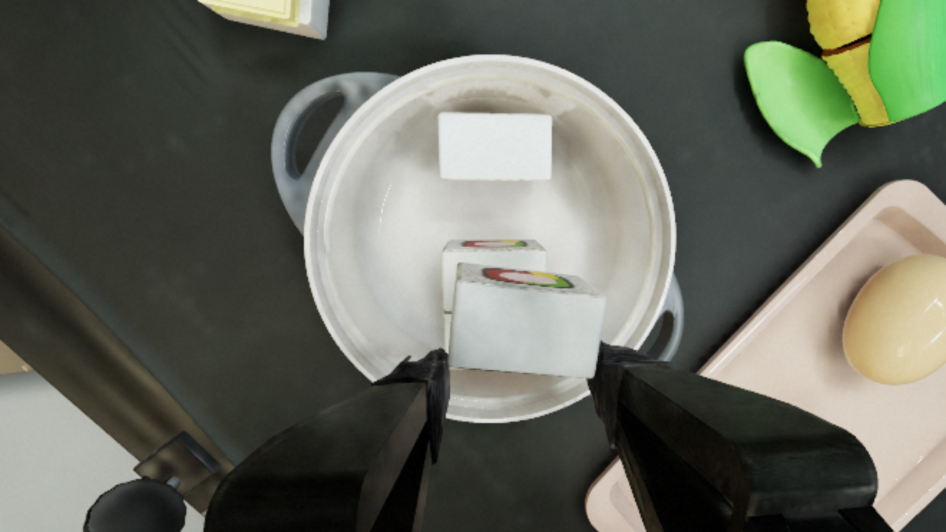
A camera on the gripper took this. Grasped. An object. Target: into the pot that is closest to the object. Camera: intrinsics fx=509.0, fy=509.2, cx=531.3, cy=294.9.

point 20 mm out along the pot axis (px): (503, 266)
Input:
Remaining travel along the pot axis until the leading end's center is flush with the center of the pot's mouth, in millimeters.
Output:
Unclear from nearly end-on: roughly 1 to 18 mm. A look from the side would settle it.
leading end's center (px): (515, 301)
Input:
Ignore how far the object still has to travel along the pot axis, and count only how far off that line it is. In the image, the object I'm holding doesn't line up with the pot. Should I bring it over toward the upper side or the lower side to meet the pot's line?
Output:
upper
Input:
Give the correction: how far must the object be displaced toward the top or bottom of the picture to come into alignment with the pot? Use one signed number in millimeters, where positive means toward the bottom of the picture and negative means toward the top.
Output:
-13.8 mm
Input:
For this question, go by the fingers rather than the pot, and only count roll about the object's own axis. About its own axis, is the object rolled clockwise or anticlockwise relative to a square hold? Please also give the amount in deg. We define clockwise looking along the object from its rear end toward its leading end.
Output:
clockwise, 8 degrees
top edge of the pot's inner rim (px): (495, 59)
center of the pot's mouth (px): (498, 254)
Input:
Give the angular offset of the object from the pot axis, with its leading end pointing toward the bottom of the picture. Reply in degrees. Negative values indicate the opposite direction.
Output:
2
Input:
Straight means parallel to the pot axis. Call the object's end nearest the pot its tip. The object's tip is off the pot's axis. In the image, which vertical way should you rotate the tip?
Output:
Up
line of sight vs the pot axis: 10 degrees
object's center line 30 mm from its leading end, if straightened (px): (527, 330)
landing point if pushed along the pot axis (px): (513, 296)
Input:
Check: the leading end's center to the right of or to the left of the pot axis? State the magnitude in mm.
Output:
right, 4.6 mm
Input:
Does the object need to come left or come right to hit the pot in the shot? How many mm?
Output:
Left, 4.6 mm
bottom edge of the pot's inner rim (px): (501, 418)
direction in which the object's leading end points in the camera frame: [-0.12, -0.20, 0.97]
